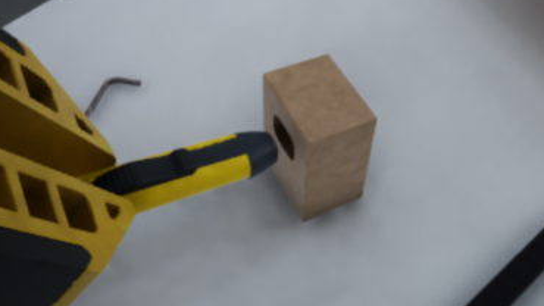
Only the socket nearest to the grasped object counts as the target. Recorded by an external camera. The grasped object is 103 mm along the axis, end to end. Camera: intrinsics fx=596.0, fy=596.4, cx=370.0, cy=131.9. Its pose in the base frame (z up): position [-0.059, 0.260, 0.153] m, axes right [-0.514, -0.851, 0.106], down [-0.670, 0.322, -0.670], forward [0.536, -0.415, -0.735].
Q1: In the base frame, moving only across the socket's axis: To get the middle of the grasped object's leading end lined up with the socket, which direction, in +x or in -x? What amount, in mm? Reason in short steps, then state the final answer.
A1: Move down in the image ≈ -1.6 mm, along [-0.78, 0.00, -0.62]
Move away from the camera ≈ 8.4 mm, along [0.62, 0.00, -0.78]
x: -1.6 × -0.78 + 8.4 × 0.62 = 6.5 mm
Answer: +x, 6.5 mm
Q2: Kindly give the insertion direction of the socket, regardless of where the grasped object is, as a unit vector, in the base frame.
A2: [0.00, -1.00, 0.00]
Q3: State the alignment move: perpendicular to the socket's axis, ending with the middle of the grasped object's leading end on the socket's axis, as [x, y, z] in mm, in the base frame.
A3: [6.5, 0.0, -5.6]
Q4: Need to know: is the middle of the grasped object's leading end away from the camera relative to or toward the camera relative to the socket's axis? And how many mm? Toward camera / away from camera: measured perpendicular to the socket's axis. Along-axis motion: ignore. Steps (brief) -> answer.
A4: Leading end at x=272, y=146, socket at x=283, y=137
Gap along the axis ≈ 6.7 mm
Pushed straight in, it lands at x=292, y=139
Its miss has a component of 7.8 px toward the camera
Scale that way ≈ 0.92 px/mm
Offset = 7.8 / 0.92 = 8.5 mm
Answer: Toward, 8.5 mm
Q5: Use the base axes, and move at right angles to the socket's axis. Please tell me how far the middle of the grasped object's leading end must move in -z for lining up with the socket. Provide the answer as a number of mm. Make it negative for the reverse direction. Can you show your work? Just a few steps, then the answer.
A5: Move down in the image ≈ -1.6 mm, along [-0.78, 0.00, -0.62]
Move away from the camera ≈ 8.4 mm, along [0.62, 0.00, -0.78]
z: -1.6 × -0.62 + 8.4 × -0.78 = -5.6 mm
Answer: +5.6
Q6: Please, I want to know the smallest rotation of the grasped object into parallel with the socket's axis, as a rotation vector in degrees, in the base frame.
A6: [-4, 0, 0]
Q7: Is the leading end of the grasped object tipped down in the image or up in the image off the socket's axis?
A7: Down
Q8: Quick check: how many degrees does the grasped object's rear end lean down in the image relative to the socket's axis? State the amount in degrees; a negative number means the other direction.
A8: -3
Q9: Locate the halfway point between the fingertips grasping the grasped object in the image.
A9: x=113, y=193
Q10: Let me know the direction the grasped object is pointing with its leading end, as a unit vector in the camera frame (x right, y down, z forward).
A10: [0.84, -0.27, 0.46]
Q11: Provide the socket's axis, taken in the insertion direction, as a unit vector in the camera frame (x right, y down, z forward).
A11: [0.85, -0.32, 0.42]
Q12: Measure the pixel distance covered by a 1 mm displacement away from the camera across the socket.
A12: 0.9
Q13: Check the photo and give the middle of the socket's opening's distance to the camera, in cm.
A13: 19.6 cm
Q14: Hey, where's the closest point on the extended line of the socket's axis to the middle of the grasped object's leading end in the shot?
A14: x=264, y=144
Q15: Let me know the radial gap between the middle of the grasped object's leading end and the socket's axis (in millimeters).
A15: 8.6 mm
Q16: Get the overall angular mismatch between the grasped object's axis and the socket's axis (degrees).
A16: 4°
